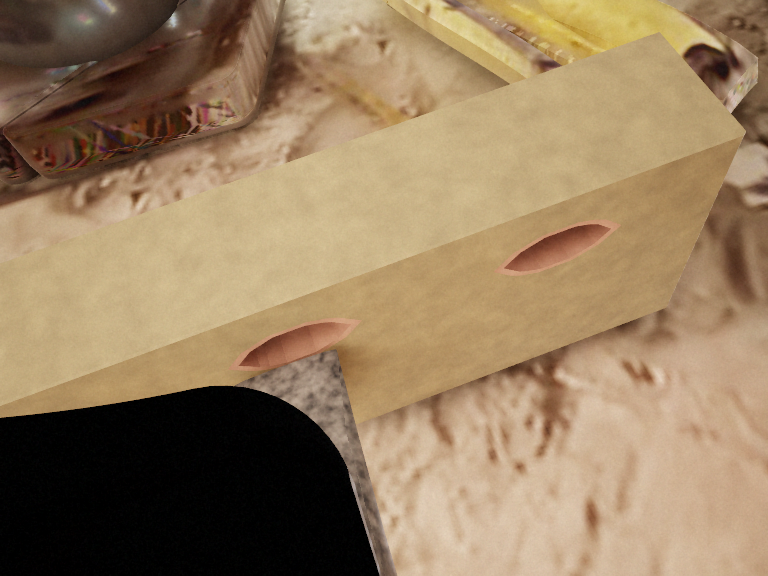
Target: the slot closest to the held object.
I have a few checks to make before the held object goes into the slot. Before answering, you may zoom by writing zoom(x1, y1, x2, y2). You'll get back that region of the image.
zoom(100, 220, 380, 500)
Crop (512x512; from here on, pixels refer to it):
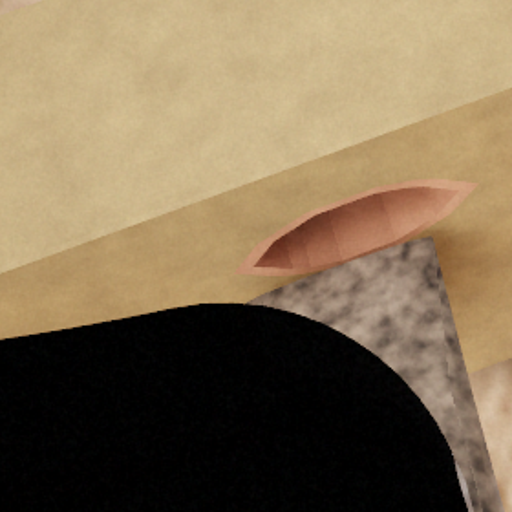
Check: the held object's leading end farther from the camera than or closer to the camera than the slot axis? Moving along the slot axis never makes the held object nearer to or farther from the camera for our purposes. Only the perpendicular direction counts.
Farther
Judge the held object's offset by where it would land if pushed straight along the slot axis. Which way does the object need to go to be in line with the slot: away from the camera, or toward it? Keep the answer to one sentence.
It needs to go toward the camera.
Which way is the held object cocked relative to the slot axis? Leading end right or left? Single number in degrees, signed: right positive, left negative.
+1
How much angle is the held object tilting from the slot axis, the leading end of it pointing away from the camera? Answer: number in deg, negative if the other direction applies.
+2
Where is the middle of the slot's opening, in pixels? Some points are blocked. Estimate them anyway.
[356, 228]
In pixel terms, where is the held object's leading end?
[338, 269]
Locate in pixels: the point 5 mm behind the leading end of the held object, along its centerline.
[348, 304]
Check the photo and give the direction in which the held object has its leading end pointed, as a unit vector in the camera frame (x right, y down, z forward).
[-0.31, -0.78, 0.55]
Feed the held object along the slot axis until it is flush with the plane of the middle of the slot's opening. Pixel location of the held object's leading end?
[334, 256]
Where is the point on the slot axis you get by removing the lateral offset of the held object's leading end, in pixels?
[360, 241]
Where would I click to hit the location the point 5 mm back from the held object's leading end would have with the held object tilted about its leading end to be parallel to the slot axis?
[348, 305]
